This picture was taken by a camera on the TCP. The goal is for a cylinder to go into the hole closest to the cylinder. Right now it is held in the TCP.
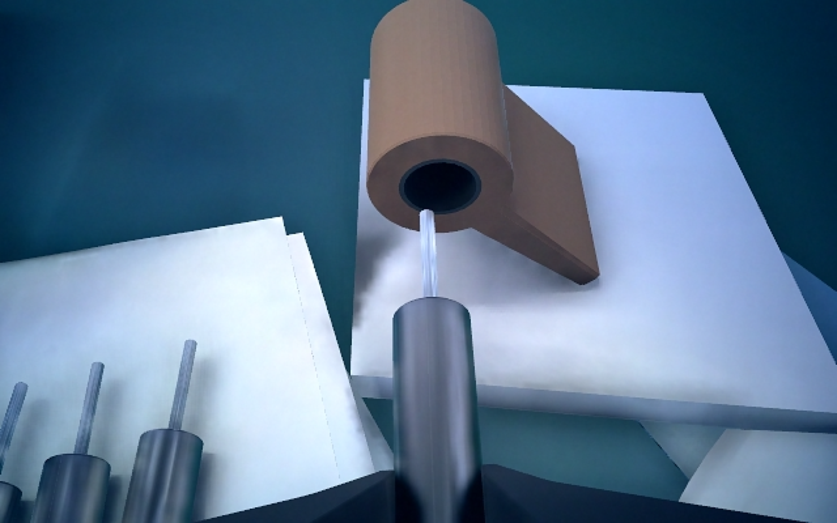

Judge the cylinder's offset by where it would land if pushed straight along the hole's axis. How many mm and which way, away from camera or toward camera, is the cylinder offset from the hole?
4.8 mm toward the camera.
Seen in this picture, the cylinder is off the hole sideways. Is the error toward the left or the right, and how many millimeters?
Toward the left, 3.1 mm
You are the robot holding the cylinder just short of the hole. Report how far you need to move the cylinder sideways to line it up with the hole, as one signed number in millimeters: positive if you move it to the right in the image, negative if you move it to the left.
+3.1 mm
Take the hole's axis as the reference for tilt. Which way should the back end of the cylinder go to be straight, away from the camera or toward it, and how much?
Away from the camera, 2 degrees.
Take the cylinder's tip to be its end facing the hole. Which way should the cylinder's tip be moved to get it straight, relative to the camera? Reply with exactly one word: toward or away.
toward
